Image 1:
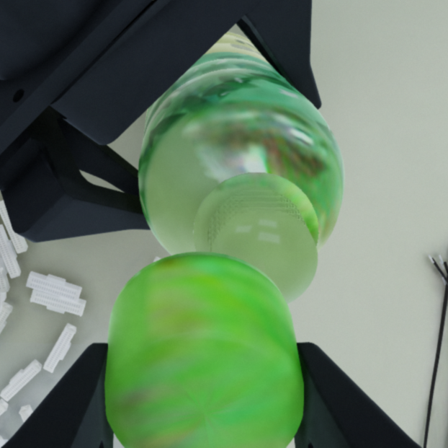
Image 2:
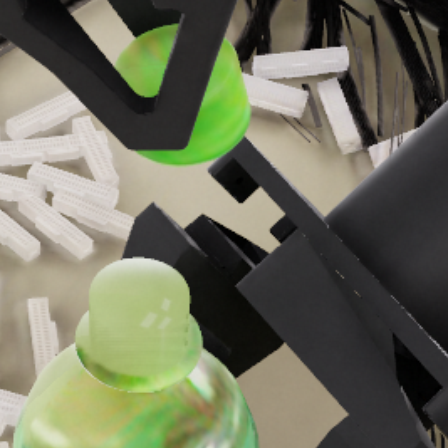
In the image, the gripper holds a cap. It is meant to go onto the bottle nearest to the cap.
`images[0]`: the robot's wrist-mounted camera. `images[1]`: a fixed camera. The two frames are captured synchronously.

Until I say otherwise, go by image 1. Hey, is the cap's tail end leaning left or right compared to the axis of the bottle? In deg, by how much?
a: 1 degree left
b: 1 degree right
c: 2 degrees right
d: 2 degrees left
d
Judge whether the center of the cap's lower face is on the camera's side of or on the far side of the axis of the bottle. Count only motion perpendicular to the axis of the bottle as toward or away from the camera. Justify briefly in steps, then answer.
Image 1: leading end at x=199, y=325, bottle at x=264, y=261
Image 2: leading end at x=188, y=123, bottle at x=139, y=294
Let g be the gap along the axis, d the offset away from image 1's camera, and s the offset to the right in image 1
s ≈ -14.3 mm
In image 1 it looks 7.5 mm out along the axis: 0.41 g + 0.91 d + 0.1 s = 7.5
In image 2 it looks 40.7 mm out along the axis: 0.67 g - 0.02 d - 0.74 s = 40.7
Solving: g = 44.6 mm, d = -10.3 mm
Final answer: Camera's side
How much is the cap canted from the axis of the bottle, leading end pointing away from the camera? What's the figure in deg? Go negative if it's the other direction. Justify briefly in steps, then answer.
Leading end at x=199, y=325
10 mm back along its center line: x=201, y=367
If it were straight, that would be at x=201, y=356
The difference has a component of 11.5 px away from the camera
At about 5.8 px/mm, that's 11.5 / 5.8 = 2.0 mm
Its tail end leans asin(2.0 / 10) = 12° that way, so its leading end points towards the camera
Final answer: -12
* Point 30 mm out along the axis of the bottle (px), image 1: x=282, y=324
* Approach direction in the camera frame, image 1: [0.06, -0.28, 0.96]
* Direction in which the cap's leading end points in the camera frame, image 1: [0.05, -0.46, 0.88]
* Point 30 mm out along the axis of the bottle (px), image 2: x=143, y=208
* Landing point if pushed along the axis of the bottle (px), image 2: x=181, y=252
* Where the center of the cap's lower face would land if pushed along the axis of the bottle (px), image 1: x=194, y=230
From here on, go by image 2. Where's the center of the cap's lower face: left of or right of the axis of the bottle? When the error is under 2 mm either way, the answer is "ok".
Right
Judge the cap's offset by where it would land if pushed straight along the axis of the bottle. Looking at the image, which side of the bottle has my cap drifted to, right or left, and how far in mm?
Right, 9.5 mm
